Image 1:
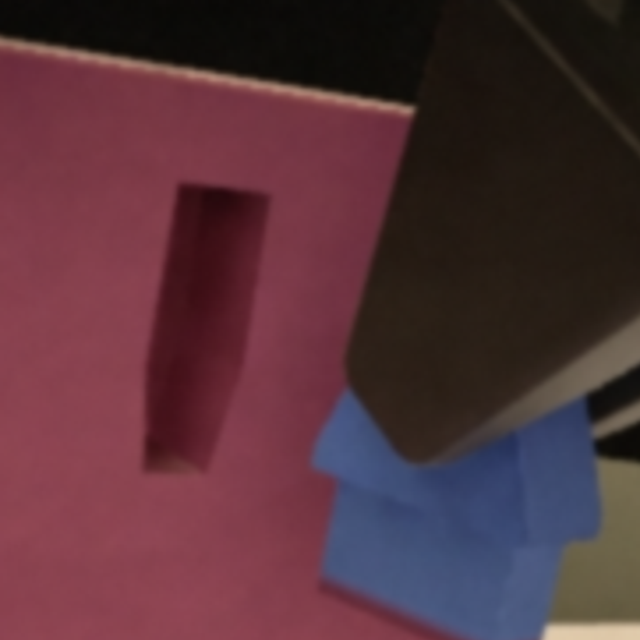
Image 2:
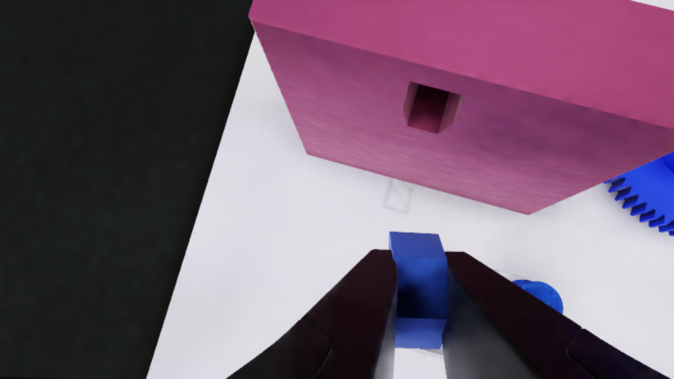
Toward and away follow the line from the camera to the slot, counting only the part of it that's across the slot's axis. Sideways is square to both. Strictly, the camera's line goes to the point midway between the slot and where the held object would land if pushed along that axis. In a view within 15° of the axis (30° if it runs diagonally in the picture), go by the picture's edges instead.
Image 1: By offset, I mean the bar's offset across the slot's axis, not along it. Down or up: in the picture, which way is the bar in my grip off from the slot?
down
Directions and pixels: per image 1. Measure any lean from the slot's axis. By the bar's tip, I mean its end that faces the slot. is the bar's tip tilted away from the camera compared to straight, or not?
no
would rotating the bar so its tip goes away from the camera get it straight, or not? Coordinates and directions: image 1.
yes
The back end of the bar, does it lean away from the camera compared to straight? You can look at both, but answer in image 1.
Yes
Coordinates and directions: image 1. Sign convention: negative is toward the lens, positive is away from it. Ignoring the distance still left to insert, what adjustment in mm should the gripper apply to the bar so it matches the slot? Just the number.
-3.9
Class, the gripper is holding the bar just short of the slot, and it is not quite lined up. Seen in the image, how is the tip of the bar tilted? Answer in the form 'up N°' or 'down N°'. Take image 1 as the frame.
down 6.6°
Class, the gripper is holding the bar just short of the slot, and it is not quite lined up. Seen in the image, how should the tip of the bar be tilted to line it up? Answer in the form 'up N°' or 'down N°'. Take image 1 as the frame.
up 6.6°
